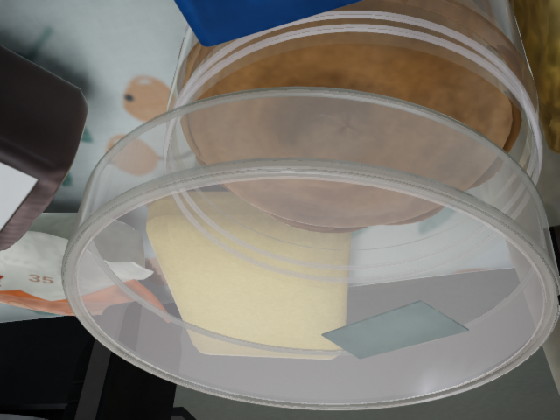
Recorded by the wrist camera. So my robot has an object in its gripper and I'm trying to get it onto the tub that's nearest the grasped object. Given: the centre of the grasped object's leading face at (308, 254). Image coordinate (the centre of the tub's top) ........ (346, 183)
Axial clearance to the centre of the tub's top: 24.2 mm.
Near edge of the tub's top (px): (355, 25)
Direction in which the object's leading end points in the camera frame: [0.07, -0.80, 0.60]
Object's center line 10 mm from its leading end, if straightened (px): (306, 301)
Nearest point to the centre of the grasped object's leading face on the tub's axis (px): (346, 277)
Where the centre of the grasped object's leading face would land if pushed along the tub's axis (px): (313, 160)

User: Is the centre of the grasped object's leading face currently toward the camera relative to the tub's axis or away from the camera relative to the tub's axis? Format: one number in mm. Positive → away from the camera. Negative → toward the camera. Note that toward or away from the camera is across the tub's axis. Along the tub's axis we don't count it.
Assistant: -7

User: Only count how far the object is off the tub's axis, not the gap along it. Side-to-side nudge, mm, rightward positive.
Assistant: 7 mm

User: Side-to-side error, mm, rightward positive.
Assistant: -7 mm

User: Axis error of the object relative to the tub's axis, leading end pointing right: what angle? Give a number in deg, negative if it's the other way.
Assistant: 0

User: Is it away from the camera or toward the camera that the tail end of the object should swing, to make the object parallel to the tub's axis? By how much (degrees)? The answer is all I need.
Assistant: 2° toward
